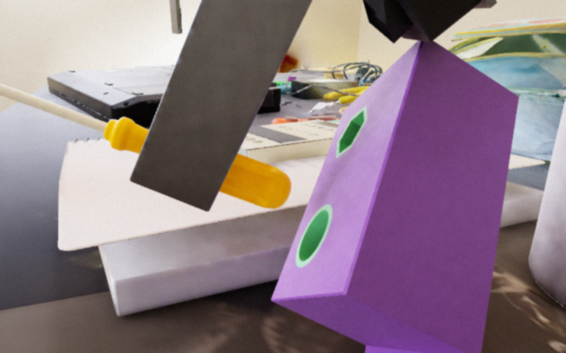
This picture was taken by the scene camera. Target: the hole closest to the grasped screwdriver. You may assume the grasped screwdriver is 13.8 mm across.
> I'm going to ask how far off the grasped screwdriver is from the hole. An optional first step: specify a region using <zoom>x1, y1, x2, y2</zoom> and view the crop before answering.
<zoom>210, 130, 360, 280</zoom>
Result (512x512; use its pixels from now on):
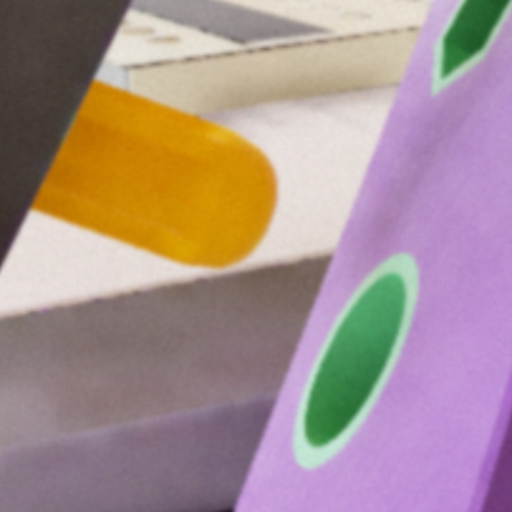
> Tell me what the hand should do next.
Swing the grasped screwdriver's tail end 8 deg toward the top of the picture and 2 deg away from the viewer, pivoting on its leading end. Shift the grasped screwdriver 8 mm toward the bottom of the picture and 9 mm toward the viewer. Then push it straight in.
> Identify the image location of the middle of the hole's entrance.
x=353, y=358
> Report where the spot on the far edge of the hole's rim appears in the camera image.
x=330, y=343
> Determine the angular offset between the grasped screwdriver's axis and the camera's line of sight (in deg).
76 deg
